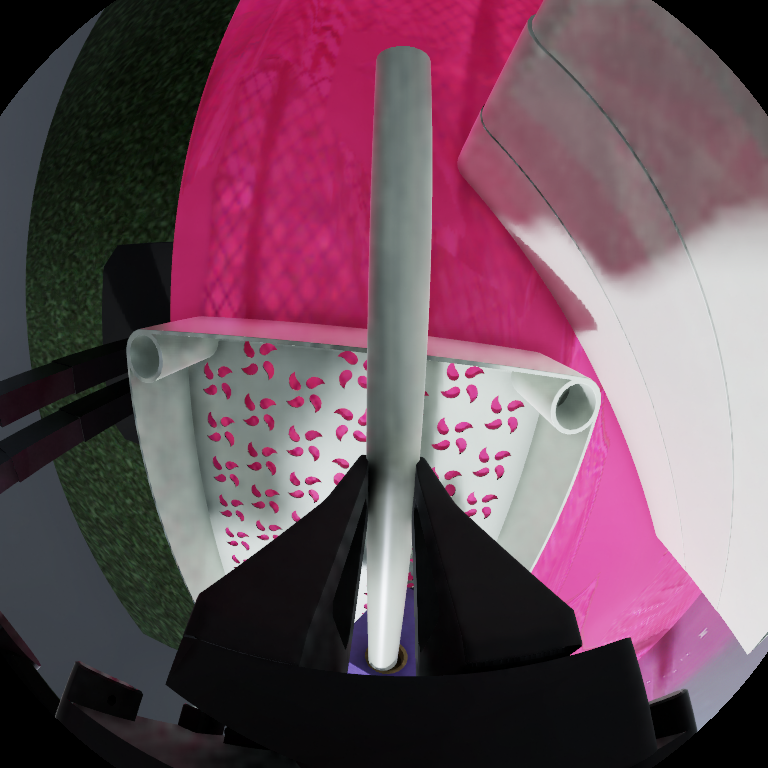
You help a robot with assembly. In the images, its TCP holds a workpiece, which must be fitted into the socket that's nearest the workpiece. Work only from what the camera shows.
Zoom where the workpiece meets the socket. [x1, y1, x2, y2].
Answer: [340, 590, 440, 690]
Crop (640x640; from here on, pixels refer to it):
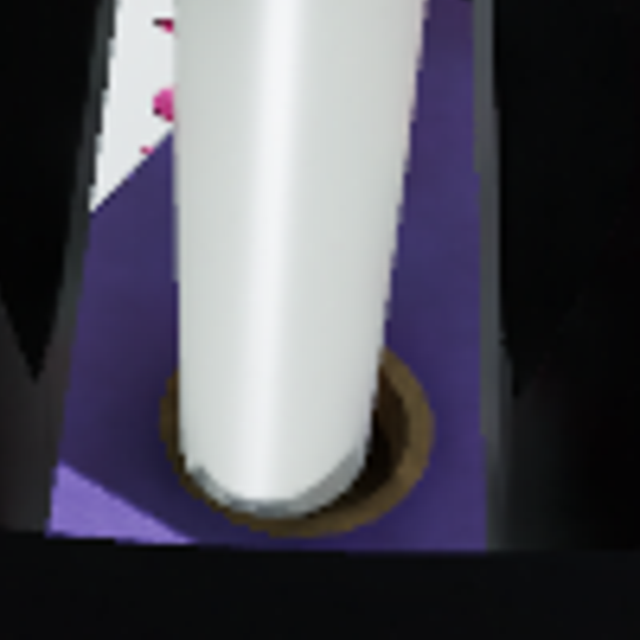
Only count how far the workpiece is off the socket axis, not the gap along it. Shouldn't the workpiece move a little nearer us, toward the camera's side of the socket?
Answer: No
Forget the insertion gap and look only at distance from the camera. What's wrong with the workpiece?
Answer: Too close to the camera.
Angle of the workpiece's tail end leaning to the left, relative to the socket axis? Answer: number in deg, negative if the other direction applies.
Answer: 5
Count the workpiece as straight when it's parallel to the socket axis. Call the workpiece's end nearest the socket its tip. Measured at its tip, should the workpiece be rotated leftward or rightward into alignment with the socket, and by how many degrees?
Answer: Leftward, 5°
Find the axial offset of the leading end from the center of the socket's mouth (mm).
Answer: 1.3
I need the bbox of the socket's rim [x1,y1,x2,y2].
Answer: [183, 334, 408, 516]
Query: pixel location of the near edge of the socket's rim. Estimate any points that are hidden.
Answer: (271, 513)
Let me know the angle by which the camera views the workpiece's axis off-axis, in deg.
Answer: 25
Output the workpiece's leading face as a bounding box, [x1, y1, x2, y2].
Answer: [182, 368, 365, 516]
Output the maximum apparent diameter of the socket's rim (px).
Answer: 226
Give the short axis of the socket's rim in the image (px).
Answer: 181
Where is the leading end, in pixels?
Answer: (274, 441)
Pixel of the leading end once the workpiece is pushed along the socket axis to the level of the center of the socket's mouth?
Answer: (272, 446)
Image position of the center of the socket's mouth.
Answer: (296, 423)
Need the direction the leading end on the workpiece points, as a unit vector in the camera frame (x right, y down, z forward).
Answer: [-0.02, 0.96, 0.28]
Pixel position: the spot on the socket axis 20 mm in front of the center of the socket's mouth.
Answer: (320, 340)
